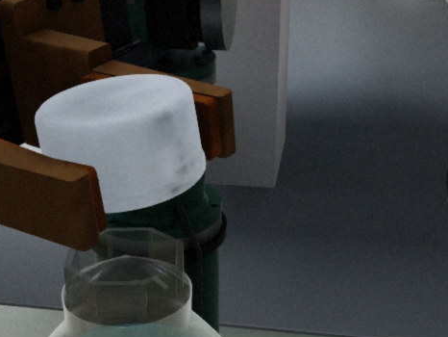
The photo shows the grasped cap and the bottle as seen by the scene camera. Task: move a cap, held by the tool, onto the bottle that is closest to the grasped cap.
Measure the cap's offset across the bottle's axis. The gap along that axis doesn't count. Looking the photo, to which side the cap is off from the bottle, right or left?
Right

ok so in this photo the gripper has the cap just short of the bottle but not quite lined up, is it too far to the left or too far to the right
too far to the right

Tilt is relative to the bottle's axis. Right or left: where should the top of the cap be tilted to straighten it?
right

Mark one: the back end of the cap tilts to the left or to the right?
left
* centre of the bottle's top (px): [125, 254]

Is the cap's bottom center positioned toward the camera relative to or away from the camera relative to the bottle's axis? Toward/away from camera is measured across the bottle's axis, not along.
toward

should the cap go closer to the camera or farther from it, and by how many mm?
farther from the camera, 0.9 mm
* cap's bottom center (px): [127, 176]
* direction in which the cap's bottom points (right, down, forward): [0.14, 0.89, 0.43]
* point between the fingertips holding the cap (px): [161, 163]
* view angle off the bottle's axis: 61°
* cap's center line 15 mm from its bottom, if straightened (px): [123, 101]
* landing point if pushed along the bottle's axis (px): [132, 255]

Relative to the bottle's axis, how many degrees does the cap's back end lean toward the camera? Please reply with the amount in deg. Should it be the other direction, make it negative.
1
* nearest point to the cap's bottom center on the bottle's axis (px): [120, 175]
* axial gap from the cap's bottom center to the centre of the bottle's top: 17.2 mm
